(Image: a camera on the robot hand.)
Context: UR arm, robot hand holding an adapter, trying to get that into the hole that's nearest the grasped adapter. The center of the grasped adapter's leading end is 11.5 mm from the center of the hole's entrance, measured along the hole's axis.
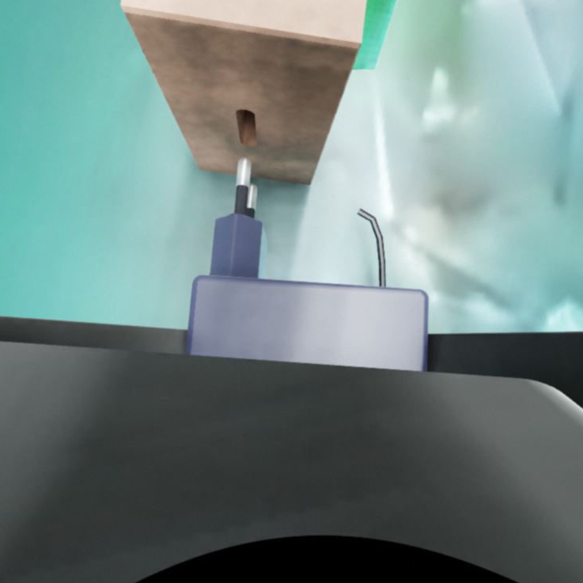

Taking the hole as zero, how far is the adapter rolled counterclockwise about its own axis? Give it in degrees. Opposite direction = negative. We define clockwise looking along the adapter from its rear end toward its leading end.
+5
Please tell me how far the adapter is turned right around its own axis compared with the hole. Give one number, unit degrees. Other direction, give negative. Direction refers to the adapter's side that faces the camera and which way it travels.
-5
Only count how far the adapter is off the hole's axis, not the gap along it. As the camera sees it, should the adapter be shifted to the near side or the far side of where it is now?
the near side
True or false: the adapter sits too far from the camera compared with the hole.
True
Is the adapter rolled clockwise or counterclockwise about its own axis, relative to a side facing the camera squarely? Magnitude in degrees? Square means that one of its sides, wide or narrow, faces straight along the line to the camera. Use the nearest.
Counterclockwise, 9°
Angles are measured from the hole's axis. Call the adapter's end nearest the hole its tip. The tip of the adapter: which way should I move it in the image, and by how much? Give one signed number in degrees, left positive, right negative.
-2°
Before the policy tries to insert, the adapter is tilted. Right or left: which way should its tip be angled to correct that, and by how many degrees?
Right, 2 degrees
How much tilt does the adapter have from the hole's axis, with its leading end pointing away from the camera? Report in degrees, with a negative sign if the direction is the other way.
+5
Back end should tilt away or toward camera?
away
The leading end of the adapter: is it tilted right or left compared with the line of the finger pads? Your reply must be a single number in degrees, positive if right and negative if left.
0
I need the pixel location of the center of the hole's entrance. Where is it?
[247, 129]
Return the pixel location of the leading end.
[248, 172]
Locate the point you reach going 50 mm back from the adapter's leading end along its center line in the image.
[235, 330]
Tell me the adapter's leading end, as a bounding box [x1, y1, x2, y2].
[239, 155, 257, 185]
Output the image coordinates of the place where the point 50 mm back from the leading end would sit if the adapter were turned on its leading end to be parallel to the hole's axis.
[228, 329]
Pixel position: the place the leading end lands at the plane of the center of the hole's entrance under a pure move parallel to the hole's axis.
[253, 136]
